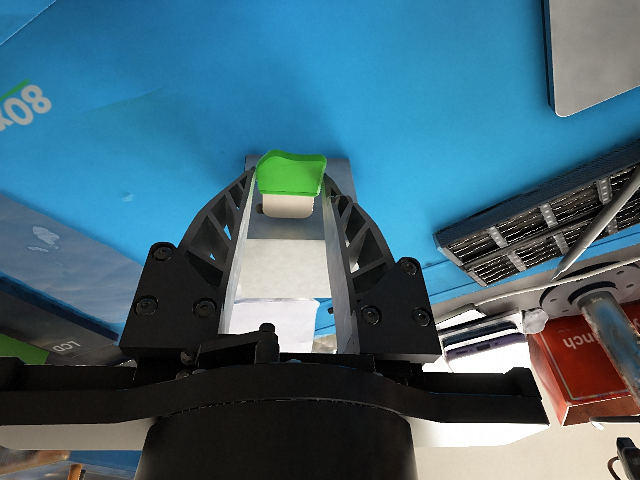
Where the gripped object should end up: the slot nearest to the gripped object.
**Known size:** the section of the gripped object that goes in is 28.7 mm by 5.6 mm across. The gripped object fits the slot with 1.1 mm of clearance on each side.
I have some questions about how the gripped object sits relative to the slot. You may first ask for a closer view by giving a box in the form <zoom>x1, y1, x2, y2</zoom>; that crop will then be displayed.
<zoom>180, 90, 380, 290</zoom>
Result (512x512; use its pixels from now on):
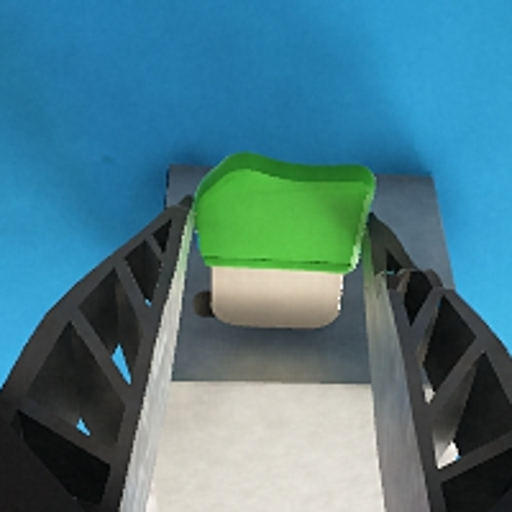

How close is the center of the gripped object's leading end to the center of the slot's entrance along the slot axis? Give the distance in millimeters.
4.1 mm

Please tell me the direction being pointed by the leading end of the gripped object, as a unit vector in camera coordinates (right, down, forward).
[-0.11, 0.49, 0.87]

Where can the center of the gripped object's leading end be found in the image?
(274, 326)

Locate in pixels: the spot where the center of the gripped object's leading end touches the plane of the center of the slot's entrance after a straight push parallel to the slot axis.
(273, 341)

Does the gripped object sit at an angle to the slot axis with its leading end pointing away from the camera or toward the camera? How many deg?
13 degrees away

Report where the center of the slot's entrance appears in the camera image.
(266, 305)

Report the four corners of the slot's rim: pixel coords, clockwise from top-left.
(193, 290), (337, 294), (340, 320), (191, 316)

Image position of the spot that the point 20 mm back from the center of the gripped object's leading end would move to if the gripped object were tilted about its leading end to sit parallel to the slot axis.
(278, 250)

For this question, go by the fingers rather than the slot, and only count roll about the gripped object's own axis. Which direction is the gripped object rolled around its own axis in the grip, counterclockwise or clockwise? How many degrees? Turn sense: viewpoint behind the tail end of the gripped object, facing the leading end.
0 degrees

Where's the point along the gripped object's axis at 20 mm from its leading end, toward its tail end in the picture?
(278, 268)

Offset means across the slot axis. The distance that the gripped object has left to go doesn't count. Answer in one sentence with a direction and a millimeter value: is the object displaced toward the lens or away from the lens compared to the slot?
It is displaced 10.5 mm toward the lens.

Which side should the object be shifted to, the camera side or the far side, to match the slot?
The far side, 10.5 mm.
